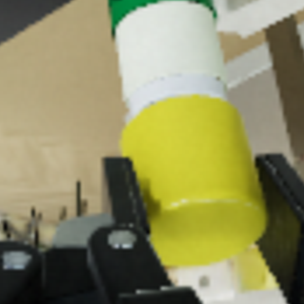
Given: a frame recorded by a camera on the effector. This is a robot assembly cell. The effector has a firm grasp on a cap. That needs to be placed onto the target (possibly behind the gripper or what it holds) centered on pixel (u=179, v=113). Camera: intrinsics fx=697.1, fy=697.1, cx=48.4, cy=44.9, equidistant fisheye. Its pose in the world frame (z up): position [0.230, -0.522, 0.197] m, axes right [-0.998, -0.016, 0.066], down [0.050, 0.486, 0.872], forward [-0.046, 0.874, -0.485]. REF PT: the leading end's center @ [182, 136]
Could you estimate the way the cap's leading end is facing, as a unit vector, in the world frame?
[-0.03, 0.30, -0.95]
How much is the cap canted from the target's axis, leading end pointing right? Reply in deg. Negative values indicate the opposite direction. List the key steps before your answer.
Leading end at [182, 136]
20 mm back along its center line: [195, 202]
If it were straight, that would be at [193, 213]
The difference has a component of 3.8 px right
At about 4.25 px/mm, that's 3.8 / 4.25 = 0.9 mm
Its back end leans asin(0.9 / 20) = 3° that way, so its leading end points left
Answer: -3
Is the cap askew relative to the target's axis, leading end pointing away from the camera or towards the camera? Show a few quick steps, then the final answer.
If it were straight, the cap would be seen about 70° from end-on
It's seen about 52° from end-on
Its back end leans 70 - 52 = 18° towards the camera, so its leading end points away from the camera
Answer: Away
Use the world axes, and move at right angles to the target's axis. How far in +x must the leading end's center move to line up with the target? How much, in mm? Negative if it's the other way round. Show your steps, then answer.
Move right ≈ 0.2 mm, along [-0.97, -0.24, 0.00]
Move away from the camera ≈ 2.4 mm, along [-0.24, 0.97, 0.00]
x: 0.2 × -0.97 + 2.4 × -0.24 = -0.8 mm
Answer: -0.8
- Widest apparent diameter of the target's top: 95 px
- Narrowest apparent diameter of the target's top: 36 px
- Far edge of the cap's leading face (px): [188, 171]
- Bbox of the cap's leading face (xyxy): [120, 93, 243, 173]
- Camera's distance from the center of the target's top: 18.0 cm
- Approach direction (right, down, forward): [-0.07, -0.87, 0.48]
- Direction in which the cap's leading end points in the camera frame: [-0.04, -0.68, 0.73]
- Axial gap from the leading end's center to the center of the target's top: 7.1 mm
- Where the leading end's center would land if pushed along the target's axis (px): [178, 110]
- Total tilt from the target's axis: 18 degrees
